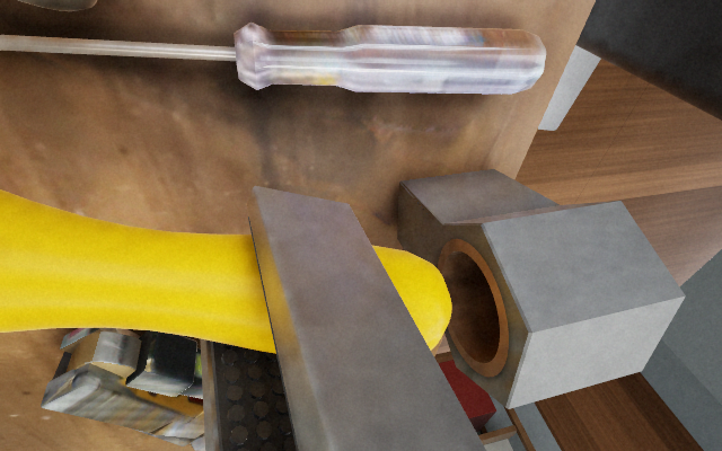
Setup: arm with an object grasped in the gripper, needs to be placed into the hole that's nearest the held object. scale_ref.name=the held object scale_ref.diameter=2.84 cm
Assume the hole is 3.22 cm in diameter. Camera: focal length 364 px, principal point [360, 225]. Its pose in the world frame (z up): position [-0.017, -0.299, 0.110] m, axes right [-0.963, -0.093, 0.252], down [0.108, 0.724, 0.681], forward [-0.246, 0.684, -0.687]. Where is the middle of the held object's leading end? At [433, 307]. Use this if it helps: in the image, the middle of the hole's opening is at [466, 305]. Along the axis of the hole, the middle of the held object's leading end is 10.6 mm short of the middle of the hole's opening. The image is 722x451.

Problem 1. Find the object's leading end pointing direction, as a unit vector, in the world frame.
[-0.92, 0.40, -0.01]

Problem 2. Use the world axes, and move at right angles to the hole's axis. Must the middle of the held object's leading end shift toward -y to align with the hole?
No

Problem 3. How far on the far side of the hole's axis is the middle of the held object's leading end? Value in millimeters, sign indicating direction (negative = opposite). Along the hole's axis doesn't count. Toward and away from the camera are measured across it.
-1

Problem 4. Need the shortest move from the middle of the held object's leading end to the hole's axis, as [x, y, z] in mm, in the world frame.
[-0.1, 2.0, 0.5]

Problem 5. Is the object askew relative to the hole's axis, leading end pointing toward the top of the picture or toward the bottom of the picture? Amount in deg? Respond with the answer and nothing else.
12° down

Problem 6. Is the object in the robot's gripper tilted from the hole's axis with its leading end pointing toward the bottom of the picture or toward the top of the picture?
Down

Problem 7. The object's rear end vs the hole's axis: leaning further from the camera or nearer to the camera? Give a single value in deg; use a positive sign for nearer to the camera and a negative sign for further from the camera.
+24

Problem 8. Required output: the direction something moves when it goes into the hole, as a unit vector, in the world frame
[-1.00, -0.06, 0.00]
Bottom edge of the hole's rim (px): [482, 363]
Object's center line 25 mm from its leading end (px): [358, 300]
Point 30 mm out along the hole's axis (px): [367, 326]
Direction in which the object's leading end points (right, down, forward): [0.85, 0.18, 0.50]
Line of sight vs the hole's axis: 65°
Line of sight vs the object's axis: 47°
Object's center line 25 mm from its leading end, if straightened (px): [347, 325]
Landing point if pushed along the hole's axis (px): [467, 300]
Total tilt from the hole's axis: 26°
